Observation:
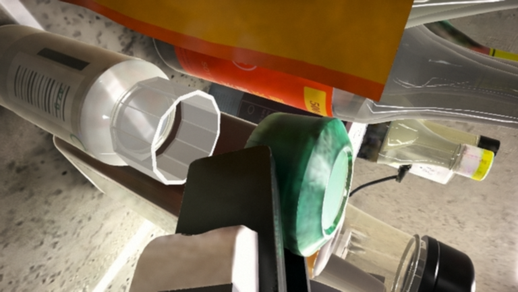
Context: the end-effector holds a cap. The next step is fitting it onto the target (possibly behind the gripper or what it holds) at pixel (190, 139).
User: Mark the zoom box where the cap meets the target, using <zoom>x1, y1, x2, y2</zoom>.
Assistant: <zoom>50, 2, 340, 292</zoom>
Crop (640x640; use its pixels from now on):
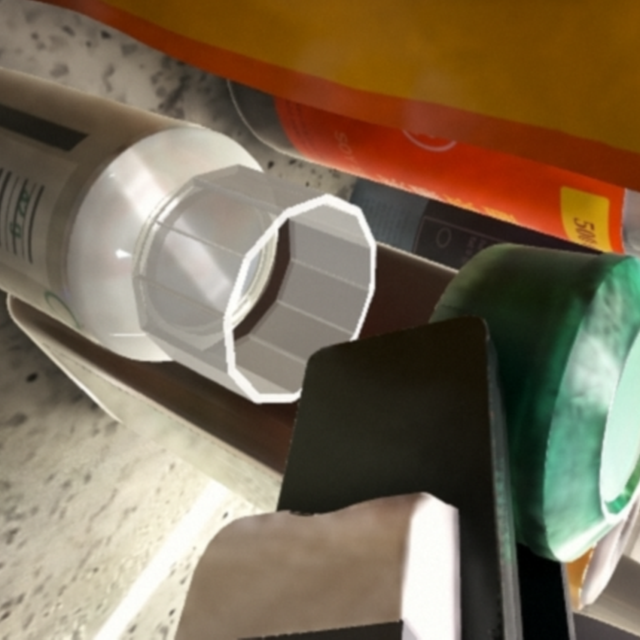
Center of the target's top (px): (309, 303)
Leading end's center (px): (483, 377)
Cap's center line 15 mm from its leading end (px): (580, 401)
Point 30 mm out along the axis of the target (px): (477, 374)
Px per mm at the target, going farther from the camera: 4.0
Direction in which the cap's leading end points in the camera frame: [-0.85, -0.17, 0.49]
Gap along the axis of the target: 28.5 mm
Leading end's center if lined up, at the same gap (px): (468, 370)
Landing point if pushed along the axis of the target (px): (331, 313)
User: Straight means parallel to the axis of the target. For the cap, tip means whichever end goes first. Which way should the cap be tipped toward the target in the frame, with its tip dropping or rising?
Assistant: rising
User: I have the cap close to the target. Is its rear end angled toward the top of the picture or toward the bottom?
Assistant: Top
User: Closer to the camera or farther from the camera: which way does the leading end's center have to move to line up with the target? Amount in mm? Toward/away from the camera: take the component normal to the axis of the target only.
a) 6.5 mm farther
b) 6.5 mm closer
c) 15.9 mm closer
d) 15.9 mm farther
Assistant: b
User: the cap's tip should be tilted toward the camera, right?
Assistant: yes
